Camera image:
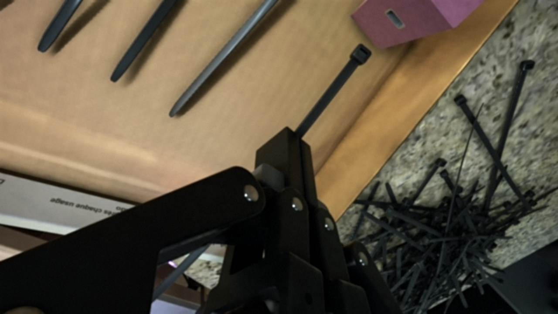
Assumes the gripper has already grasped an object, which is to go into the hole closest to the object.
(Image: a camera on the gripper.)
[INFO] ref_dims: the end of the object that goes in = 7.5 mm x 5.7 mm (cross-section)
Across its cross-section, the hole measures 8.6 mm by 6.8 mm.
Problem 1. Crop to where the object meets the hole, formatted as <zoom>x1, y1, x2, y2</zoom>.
<zoom>290, 0, 430, 140</zoom>
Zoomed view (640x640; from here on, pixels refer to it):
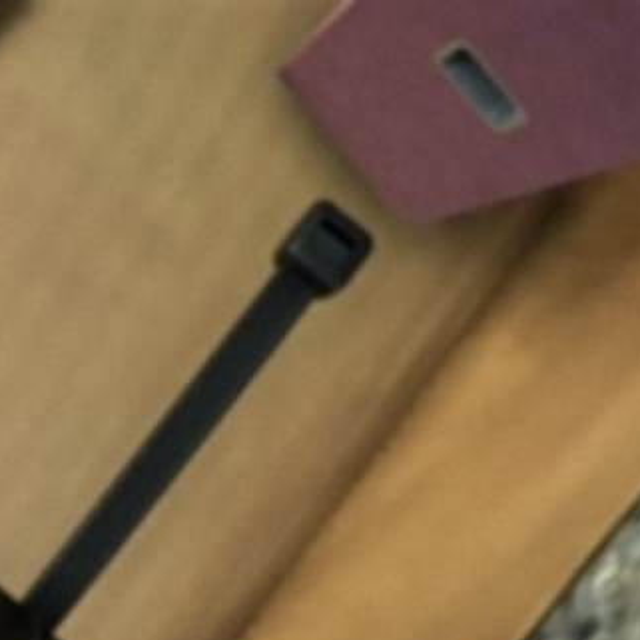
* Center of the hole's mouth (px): (480, 87)
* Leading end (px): (346, 221)
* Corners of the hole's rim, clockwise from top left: (438, 61), (464, 44), (523, 115), (494, 128)
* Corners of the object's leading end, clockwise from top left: (310, 201), (325, 188), (382, 241), (365, 252)
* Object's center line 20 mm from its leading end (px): (205, 385)
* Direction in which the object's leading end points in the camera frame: [0.64, -0.75, -0.16]
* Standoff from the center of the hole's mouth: 16.8 mm
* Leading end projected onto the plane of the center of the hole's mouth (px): (484, 82)

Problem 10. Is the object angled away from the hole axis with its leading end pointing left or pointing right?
Left

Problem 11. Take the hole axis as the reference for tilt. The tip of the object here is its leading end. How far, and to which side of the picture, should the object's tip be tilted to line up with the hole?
5° to the right

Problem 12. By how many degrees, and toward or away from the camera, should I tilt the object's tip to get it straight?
4 degrees, toward the camera.

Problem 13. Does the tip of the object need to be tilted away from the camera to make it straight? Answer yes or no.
no

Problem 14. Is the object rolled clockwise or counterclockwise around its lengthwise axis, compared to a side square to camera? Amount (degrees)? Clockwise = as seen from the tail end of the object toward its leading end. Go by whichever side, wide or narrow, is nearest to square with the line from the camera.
5° clockwise

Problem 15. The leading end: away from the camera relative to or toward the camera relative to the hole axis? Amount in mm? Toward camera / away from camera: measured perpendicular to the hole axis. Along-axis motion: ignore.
1.6 mm toward

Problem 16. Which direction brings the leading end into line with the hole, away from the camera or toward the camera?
Away

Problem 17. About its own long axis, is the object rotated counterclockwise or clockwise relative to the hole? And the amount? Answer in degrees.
4° counterclockwise
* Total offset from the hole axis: 1.6 mm
